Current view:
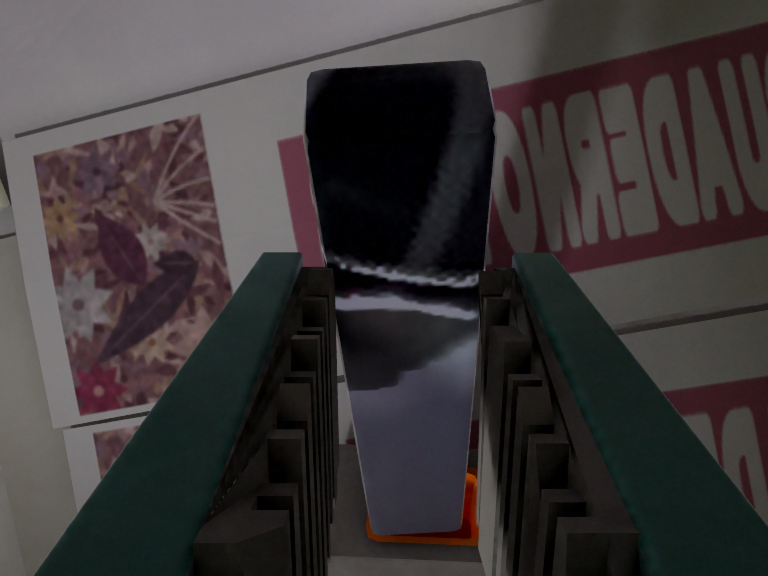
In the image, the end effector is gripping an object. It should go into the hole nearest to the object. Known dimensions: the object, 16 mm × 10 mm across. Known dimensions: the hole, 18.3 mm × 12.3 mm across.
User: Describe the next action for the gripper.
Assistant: Twist the object 5 degrees clockwise, as seen from its tail end. Move the object 2.2 mm right and 2.0 mm farther from the camera. Then push it straight in.
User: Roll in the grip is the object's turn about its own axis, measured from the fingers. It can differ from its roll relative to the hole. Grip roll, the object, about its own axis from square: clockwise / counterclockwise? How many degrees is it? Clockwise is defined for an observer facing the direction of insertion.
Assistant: Counterclockwise, 3 degrees
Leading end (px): (415, 507)
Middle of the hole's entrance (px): (427, 503)
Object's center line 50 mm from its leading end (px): (408, 358)
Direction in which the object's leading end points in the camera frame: [0.05, 0.60, 0.80]
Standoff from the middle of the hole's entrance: 3.1 mm
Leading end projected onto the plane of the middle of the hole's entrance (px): (415, 513)
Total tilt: 1 degree
